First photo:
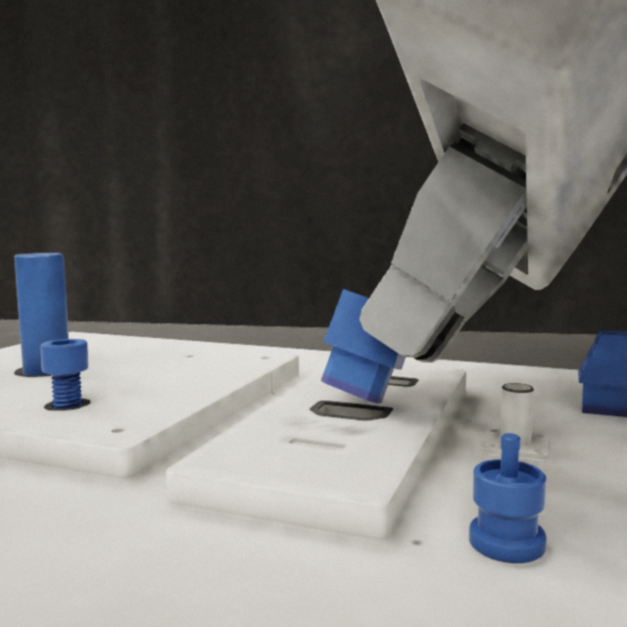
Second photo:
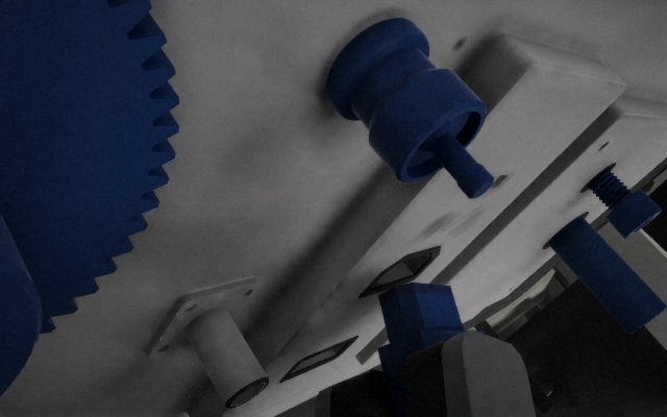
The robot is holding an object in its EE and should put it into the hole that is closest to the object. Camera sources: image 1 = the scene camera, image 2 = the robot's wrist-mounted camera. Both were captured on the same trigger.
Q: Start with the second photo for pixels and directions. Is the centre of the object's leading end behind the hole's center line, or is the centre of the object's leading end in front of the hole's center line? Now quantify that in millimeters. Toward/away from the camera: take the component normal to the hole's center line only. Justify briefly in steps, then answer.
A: The second photo: leading end at [418, 290], hole at [404, 270]
The first photo: leading end at [349, 392], hole at [349, 410]
Let g be the gap along the axis, d the offset away from the second photo's camera, and s the offset to the right in the second photo
s ≈ -0.3 mm
In the second photo it looks 5.2 mm out along the axis: 0.97 g + 0.24 d = 5.2
In the first photo it looks -0.1 mm across the axis (right is positive): -0.64 d - 0.77 s = -0.1
Solving: g = 5.2 mm, d = 0.5 mm
Final answer: behind, 0.5 mm

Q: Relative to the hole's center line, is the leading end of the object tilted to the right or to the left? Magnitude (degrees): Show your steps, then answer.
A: Leading end at [418, 290]
10 mm back along its center line: [430, 335]
If it were straight, that would be at [447, 327]
The difference has a component of 17.5 px to the left
At about 4.72 px/mm, that's 17.5 / 4.72 = 3.7 mm
Its back end leans asin(3.7 / 10) = 22° that way, so its leading end points to the right
Final answer: right, 22°
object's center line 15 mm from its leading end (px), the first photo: [367, 342]
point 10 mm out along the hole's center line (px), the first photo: [349, 376]
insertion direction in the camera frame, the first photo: [0.00, 0.99, 0.15]
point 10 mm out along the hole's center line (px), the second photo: [432, 306]
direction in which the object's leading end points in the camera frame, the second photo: [-0.20, -0.89, 0.42]
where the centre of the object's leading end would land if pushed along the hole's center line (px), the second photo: [404, 271]
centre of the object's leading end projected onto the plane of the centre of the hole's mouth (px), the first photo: [349, 410]

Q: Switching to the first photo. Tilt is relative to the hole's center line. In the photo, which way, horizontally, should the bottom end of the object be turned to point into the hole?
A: Right

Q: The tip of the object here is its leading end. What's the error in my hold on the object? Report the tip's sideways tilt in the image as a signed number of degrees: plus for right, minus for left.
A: -20°
